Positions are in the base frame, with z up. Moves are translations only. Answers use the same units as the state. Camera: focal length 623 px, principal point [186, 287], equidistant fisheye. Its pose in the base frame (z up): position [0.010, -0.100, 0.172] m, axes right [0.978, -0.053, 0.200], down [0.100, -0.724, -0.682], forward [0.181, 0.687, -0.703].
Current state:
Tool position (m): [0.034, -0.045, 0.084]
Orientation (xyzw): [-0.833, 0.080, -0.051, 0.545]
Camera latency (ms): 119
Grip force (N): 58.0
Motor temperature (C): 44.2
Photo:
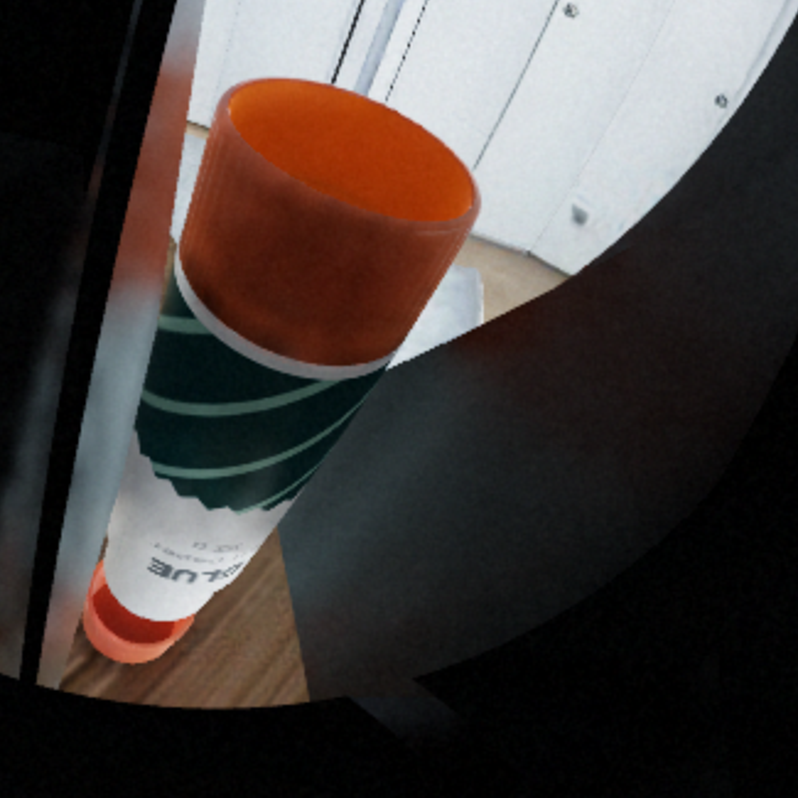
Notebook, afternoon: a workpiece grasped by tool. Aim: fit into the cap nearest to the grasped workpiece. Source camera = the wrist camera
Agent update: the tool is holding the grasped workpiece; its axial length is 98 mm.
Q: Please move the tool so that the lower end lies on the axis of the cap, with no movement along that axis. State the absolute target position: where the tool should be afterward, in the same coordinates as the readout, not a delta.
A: [0.034, -0.045, 0.084]

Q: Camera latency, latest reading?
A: 119 ms

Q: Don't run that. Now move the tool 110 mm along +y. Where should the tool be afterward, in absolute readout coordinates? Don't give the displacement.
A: [0.034, 0.065, 0.084]
